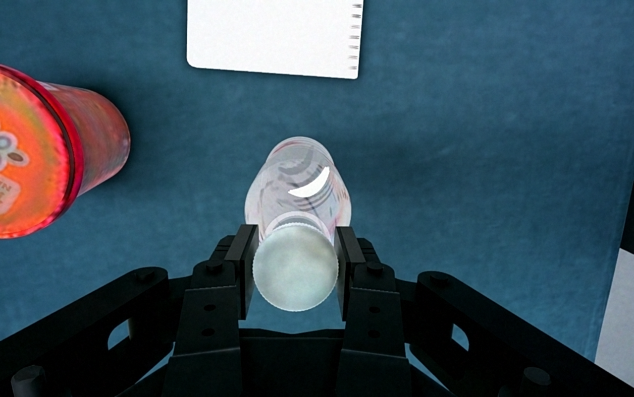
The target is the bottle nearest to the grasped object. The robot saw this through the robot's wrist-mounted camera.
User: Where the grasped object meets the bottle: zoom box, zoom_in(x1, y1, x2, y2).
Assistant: zoom_in(250, 180, 400, 330)
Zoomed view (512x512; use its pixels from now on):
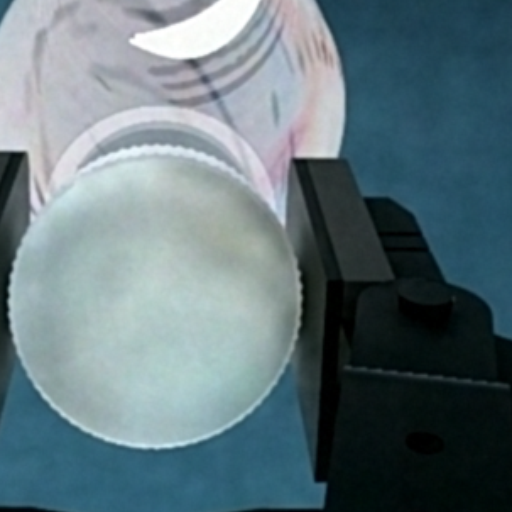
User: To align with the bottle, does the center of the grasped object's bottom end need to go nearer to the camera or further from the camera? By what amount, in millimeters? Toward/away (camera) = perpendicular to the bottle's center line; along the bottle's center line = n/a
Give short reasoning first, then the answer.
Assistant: Leading end at (157, 278), bottle at (159, 218)
Gap along the axis ≈ 20.0 mm
Pushed straight on, it lands at (159, 217)
Its miss has a component of 1.2 px nearer to the camera
Scale that way ≈ 6.83 px/mm
Offset = 1.2 / 6.83 = 0.2 mm
So: 0.2 mm further
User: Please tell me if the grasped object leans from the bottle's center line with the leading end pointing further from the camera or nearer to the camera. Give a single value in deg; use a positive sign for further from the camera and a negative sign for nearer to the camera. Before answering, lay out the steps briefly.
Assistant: Leading end at (157, 278)
10 mm back along its center line: (156, 291)
If it were straight, that would be at (155, 315)
The difference has a component of 22.3 px nearer to the camera
At about 8.03 px/mm, that's 22.3 / 8.03 = 2.8 mm
Its back end leans asin(2.8 / 10) = 16° that way, so its leading end points further from the camera
So: 16
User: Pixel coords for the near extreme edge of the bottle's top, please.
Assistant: (164, 106)
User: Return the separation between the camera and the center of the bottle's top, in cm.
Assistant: 17.9 cm
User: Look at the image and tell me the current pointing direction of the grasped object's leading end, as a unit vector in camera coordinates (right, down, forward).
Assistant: [-0.05, 0.02, 1.00]
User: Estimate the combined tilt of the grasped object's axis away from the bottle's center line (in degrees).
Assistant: 16
